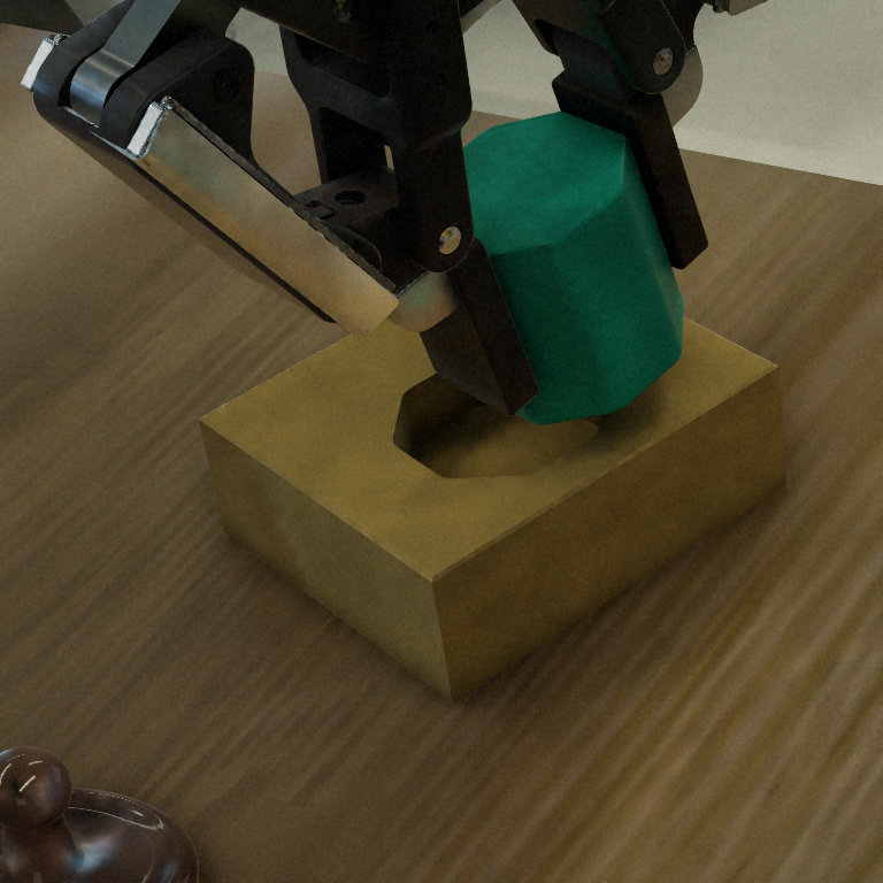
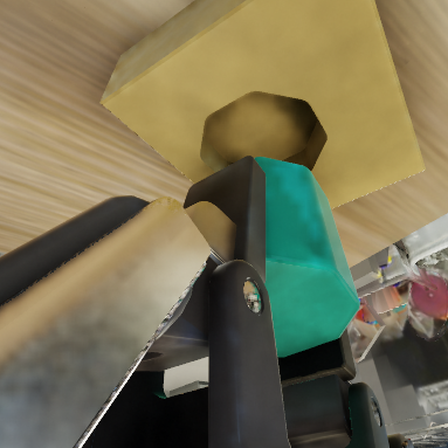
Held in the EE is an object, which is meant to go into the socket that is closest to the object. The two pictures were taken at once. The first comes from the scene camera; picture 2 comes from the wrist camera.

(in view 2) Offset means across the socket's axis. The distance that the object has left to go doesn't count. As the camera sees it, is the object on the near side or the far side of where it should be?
the far side
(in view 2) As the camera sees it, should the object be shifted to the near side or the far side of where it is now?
the near side
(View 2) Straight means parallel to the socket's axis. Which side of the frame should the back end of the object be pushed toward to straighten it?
Right
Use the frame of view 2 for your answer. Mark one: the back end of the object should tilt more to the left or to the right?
right
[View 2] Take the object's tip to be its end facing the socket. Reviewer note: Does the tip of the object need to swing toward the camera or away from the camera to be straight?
The tip needs to swing 12° toward the camera.
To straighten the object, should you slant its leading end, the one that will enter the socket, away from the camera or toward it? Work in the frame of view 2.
toward
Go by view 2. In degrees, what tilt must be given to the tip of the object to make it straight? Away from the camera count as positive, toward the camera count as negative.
-12°
